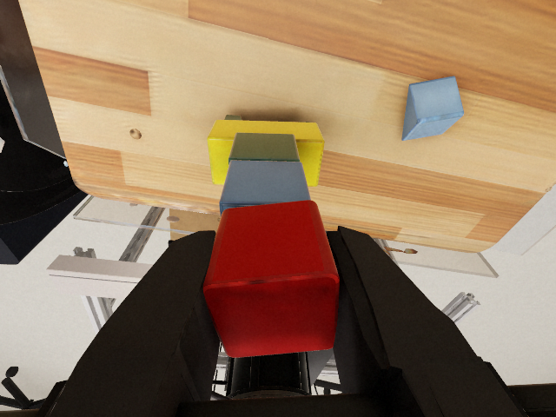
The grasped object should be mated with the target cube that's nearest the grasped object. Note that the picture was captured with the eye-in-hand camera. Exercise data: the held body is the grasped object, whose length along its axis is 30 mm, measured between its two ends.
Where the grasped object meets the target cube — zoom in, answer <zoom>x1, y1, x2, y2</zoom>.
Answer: <zoom>160, 150, 360, 350</zoom>
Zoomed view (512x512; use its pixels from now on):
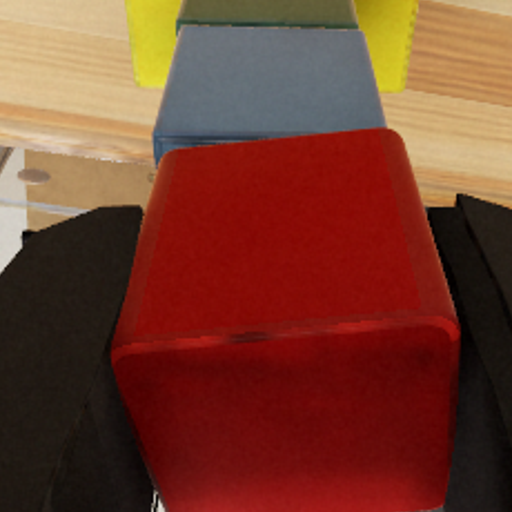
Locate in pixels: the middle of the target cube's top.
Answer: (270, 225)
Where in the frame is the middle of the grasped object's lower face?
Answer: (291, 229)
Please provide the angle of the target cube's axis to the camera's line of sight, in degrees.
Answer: 43°
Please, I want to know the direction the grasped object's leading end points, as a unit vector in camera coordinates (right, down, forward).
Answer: [-0.03, -0.54, 0.84]
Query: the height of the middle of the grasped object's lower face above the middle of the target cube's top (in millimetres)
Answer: 1.6 mm
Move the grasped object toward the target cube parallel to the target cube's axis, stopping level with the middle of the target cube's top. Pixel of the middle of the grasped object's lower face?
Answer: (291, 221)
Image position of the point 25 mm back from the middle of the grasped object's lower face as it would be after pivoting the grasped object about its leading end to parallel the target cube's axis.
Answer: (296, 406)
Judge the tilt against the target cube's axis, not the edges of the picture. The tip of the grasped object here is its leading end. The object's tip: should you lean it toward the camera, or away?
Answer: toward
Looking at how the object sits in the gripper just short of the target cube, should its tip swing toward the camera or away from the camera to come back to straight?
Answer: Its tip should swing 4° toward the camera.
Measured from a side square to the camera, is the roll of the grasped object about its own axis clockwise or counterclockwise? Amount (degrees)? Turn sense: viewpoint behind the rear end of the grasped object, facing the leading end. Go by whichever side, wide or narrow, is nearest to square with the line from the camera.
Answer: counterclockwise, 5°
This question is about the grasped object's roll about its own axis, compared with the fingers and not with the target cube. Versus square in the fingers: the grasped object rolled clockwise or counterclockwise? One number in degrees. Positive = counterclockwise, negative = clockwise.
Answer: 5
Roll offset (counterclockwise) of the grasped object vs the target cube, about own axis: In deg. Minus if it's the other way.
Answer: 8
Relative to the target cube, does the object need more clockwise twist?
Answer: Yes.
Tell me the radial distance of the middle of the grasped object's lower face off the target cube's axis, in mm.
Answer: 2.9 mm
